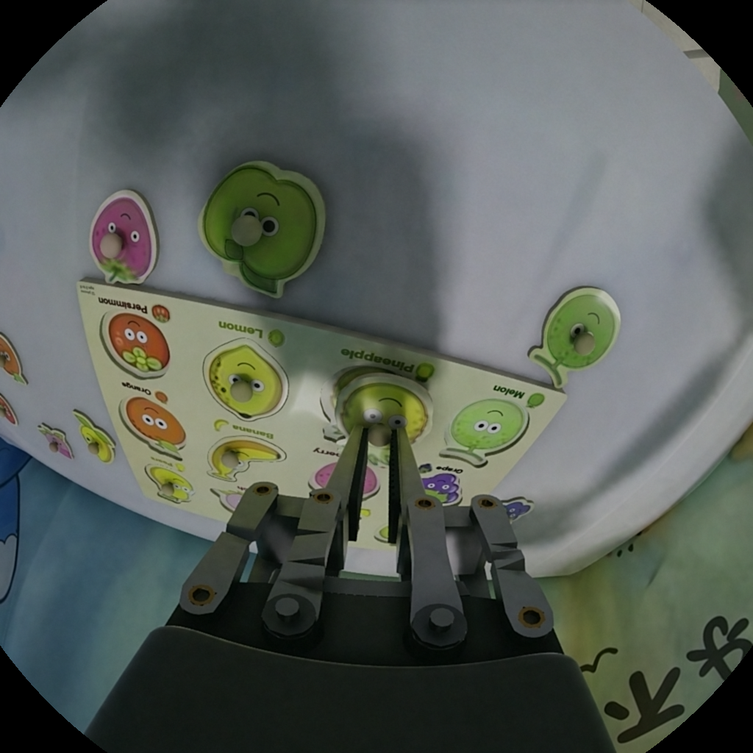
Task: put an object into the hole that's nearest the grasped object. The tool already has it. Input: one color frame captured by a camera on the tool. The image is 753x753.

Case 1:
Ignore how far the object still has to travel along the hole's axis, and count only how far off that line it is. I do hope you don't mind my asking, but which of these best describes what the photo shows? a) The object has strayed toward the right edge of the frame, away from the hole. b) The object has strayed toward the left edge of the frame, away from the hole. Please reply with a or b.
a
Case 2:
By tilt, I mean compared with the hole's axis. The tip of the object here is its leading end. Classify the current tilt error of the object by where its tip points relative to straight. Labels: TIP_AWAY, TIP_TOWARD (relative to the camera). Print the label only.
TIP_AWAY
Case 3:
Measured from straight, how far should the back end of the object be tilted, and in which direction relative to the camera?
3°, away from the camera
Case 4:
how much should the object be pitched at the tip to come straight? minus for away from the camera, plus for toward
+3°
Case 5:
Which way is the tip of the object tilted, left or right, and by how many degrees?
Right, 4 degrees
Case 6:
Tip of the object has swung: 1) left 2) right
2
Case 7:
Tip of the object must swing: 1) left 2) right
1
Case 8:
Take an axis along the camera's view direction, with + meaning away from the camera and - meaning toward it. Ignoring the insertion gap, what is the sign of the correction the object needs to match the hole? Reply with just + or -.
+
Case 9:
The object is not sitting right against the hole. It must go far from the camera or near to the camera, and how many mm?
Far from the camera, by 2.2 mm.
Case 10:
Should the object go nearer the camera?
No
